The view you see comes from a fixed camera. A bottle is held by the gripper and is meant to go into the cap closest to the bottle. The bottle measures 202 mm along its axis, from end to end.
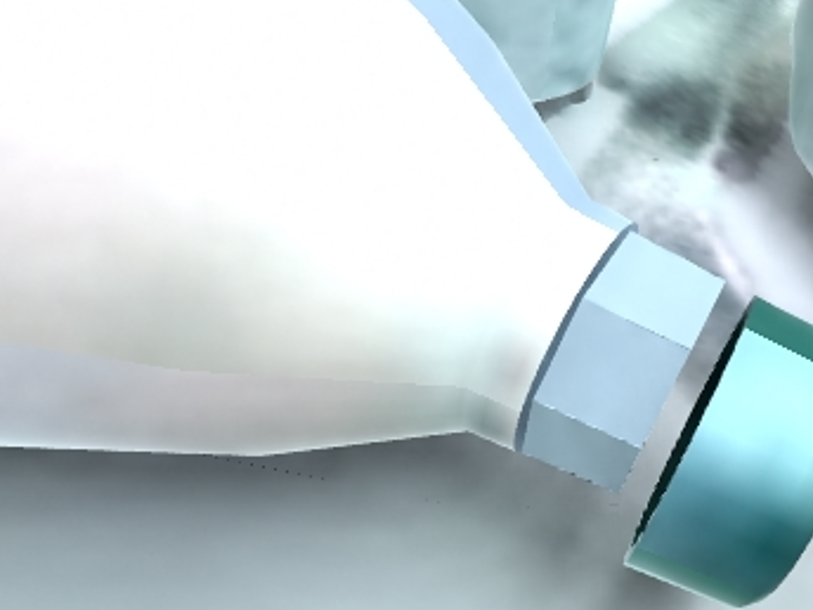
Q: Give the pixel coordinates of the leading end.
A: (675, 381)
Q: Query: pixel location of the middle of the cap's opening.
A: (690, 425)
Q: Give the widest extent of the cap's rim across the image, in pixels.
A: 262 px
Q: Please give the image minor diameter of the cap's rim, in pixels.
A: 12 px
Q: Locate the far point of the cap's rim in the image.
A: (687, 420)
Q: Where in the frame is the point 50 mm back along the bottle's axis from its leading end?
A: (223, 166)
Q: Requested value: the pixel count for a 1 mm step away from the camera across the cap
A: 0.4
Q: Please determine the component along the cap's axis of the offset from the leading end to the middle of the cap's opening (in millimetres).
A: 3.8 mm
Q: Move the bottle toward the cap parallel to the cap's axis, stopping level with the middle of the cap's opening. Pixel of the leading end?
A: (704, 395)
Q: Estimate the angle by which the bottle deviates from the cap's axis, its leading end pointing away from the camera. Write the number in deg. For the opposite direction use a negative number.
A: 0.2
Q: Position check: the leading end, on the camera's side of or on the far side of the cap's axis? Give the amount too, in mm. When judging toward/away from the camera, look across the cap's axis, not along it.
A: Can't tell exactly from this view: somewhere between 14.0 mm to the camera's side and 9.0 mm to the far side. A closer look or another angle would help.
